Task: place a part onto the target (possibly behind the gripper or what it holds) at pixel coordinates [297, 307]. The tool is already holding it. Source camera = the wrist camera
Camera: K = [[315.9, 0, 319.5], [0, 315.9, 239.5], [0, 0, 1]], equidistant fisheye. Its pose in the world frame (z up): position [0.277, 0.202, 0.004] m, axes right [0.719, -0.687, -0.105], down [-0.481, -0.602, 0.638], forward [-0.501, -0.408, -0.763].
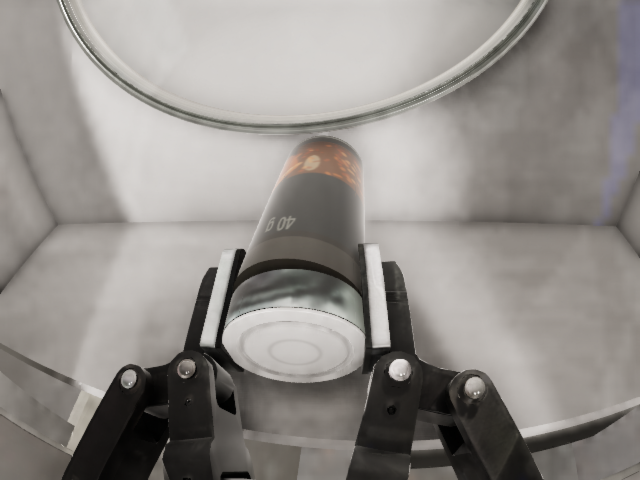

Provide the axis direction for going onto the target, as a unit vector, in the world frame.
[0.00, 0.00, -1.00]

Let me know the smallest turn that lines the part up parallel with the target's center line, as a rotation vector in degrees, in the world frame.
[-4, -3, 0]

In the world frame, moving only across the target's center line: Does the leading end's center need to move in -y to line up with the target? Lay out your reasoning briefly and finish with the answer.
Move right ≈ -0.5 mm, along [0.60, -0.80, 0.00]
Move away from the camera ≈ -0.9 mm, along [-0.80, -0.60, 0.00]
y: -0.5 × -0.8 + -0.9 × -0.6 = 0.9 mm
Answer: No

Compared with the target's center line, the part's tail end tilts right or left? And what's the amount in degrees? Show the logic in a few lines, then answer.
Leading end at [297, 315]
10 mm back along its center line: [295, 344]
If it were straight, that would be at [292, 344]
The difference has a component of 3.2 px right
At about 3.61 px/mm, that's 3.2 / 3.61 = 0.9 mm
Its tail end leans asin(0.9 / 10) = 5° that way, so its leading end points left
Answer: Right, 5 degrees

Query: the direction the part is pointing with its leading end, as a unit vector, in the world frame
[-0.05, 0.07, -1.00]

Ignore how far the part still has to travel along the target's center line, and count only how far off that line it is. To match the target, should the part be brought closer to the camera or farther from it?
Closer

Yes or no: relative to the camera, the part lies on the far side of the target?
Yes

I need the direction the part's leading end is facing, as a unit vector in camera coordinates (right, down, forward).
[0.02, -0.65, 0.76]

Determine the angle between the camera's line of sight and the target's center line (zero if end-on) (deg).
53 degrees

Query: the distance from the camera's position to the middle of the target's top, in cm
9.5 cm

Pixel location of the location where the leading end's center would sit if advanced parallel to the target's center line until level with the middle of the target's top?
[298, 309]
